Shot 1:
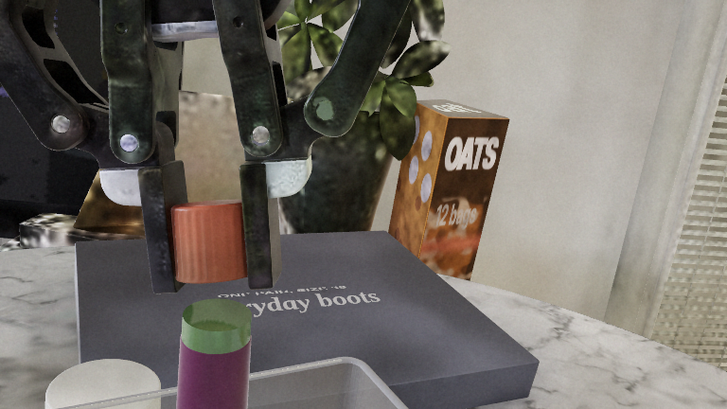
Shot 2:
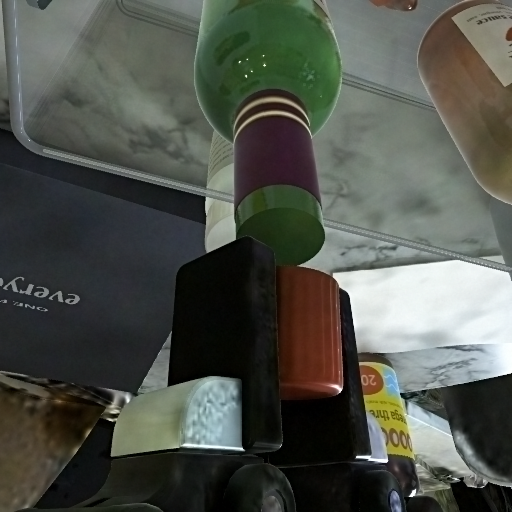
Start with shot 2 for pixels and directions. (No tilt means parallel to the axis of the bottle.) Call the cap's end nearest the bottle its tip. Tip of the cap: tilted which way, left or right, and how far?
4.5° to the right
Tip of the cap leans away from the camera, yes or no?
No
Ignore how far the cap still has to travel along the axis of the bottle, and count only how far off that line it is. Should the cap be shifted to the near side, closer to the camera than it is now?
Yes
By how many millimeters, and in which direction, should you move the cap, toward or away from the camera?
2 mm toward the camera
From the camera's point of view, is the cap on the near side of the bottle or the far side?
The far side.
